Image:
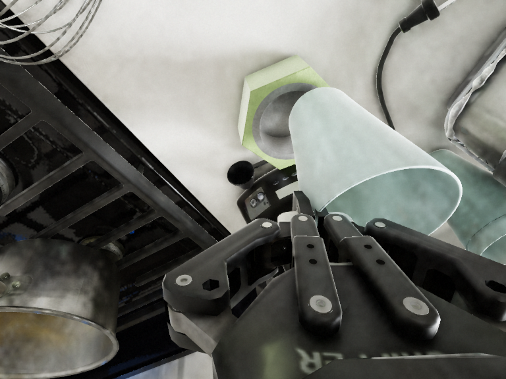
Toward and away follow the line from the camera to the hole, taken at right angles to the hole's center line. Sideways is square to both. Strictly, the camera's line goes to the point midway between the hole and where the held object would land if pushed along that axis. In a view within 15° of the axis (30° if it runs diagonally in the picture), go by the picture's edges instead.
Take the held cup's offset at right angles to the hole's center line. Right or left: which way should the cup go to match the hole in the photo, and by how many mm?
Left, 24.2 mm
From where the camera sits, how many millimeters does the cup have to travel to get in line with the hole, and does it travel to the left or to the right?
24.2 mm, to the left
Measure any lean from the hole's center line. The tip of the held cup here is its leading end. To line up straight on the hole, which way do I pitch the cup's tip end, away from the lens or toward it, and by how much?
Away from the lens, 3°
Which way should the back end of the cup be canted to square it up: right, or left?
It should be canted right.
